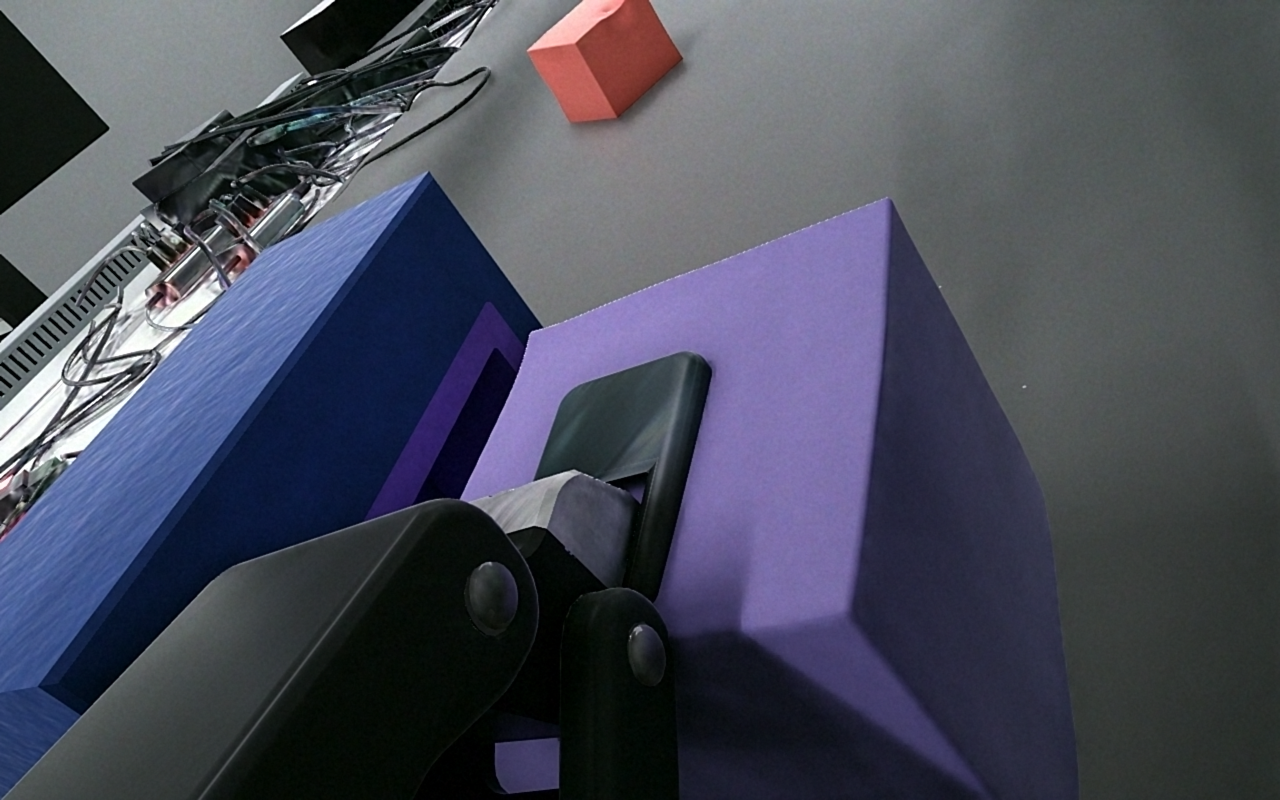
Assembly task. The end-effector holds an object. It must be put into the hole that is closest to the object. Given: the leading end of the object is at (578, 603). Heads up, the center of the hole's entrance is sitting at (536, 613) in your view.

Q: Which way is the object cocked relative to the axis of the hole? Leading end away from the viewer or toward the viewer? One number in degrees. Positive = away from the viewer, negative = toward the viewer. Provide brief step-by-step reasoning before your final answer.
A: Leading end at (578, 603)
50 mm back along its center line: (891, 546)
If it were straight, that would be at (899, 551)
The difference has a component of 5.8 px toward the viewer
At about 2.29 px/mm, that's 5.8 / 2.29 = 2.5 mm
Its back end leans asin(2.5 / 50) = 3° that way, so its leading end points away from the viewer
=> 3

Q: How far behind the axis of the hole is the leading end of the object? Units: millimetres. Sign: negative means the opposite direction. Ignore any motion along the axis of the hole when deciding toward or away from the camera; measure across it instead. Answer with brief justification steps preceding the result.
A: Leading end at (578, 603), hole at (536, 613)
Gap along the axis ≈ 8.6 mm
Pushed straight in, it lands at (533, 610)
Its miss has a component of 2.7 px toward the viewer
Scale that way ≈ 3.94 px/mm
Offset = 2.7 / 3.94 = 0.7 mm
=> -0.7

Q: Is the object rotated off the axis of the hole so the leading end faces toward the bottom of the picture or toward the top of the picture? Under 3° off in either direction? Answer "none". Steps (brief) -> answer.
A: Leading end at (578, 603)
50 mm back along its center line: (891, 546)
If it were straight, that would be at (899, 551)
The difference has a component of 6.6 px toward the top of the picture
At about 8.15 px/mm, that's 6.6 / 8.15 = 0.8 mm
Its back end leans asin(0.8 / 50) = 1° that way, so its leading end points toward the bottom of the picture
=> none

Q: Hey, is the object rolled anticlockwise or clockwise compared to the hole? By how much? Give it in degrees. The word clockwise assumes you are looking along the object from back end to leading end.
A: 1° anticlockwise
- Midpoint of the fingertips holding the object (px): (756, 503)
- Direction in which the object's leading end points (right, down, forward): [-0.81, 0.25, 0.52]
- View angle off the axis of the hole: 52°
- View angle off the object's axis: 52°
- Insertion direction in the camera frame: [-0.84, 0.23, 0.48]
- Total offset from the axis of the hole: 0.9 mm
